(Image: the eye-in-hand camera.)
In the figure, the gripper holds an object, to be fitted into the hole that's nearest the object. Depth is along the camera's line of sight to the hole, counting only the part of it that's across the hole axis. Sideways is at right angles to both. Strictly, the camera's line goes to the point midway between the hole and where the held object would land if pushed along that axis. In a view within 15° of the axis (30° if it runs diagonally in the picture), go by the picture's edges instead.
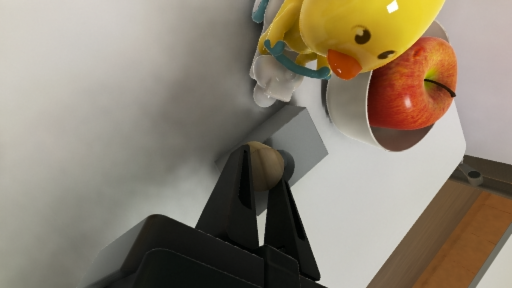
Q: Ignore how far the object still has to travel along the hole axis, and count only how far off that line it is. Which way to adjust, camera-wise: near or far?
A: Far.
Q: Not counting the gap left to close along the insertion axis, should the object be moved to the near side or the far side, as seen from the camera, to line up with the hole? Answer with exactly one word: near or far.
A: far
